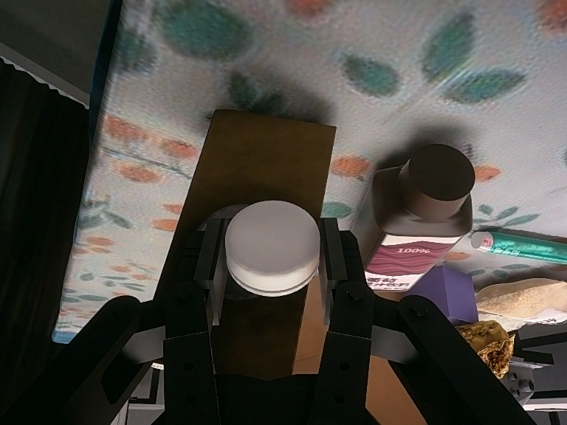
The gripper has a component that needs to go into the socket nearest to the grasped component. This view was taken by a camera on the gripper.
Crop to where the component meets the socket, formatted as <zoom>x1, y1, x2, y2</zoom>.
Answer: <zoom>80, 100, 370, 390</zoom>
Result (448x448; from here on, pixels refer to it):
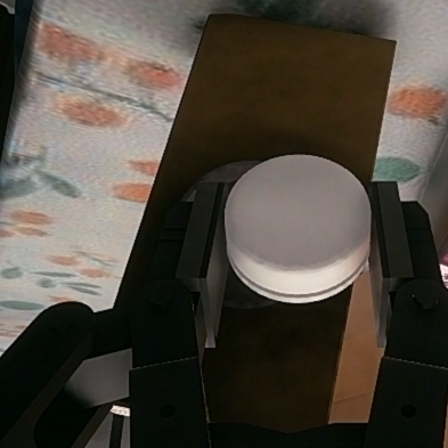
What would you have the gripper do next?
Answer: Tilt the component's back end 14 degrees to the near side, pivoting on its leading end. Shift the component 12.8 mm left and 7.2 mm to the far side. Then guide it straight in.
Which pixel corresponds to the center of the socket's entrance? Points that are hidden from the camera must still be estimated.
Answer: (249, 230)
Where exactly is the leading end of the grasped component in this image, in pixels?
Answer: (298, 239)
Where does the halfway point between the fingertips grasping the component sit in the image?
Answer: (298, 222)
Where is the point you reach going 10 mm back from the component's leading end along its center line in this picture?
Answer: (298, 217)
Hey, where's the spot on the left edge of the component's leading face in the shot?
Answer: (226, 249)
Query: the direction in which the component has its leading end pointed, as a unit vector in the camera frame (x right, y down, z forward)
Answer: [0.00, 0.64, 0.77]
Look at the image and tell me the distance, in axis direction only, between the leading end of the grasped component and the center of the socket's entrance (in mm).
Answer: 7.0
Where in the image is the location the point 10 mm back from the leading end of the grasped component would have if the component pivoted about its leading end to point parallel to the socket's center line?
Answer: (298, 226)
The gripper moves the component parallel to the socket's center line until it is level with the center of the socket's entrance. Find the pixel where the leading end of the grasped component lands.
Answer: (299, 248)
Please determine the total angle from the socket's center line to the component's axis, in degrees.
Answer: 14
